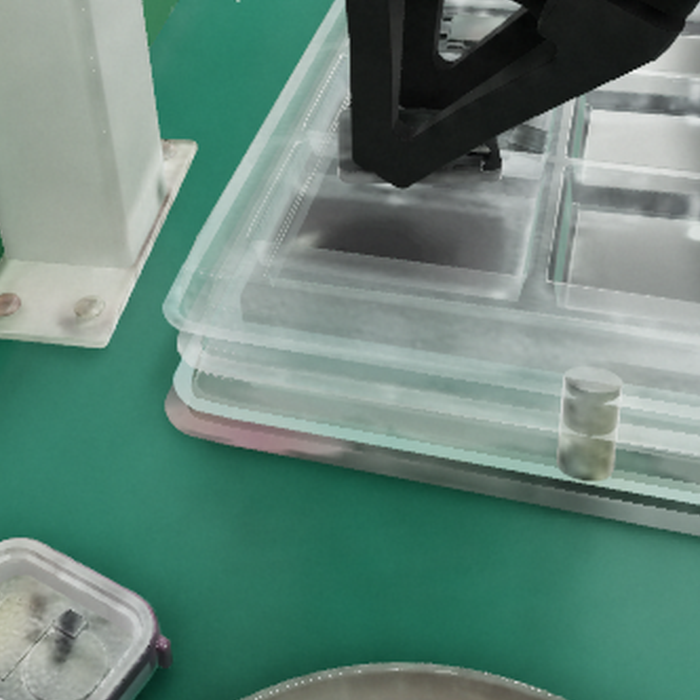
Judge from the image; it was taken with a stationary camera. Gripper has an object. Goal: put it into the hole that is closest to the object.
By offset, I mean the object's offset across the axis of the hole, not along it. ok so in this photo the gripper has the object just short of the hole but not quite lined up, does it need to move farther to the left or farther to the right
farther to the left
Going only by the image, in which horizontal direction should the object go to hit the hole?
Leftward
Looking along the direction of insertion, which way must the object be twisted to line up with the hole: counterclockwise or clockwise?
clockwise
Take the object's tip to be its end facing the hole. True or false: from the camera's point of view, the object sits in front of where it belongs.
False
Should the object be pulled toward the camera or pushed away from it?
pulled
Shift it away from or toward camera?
Toward
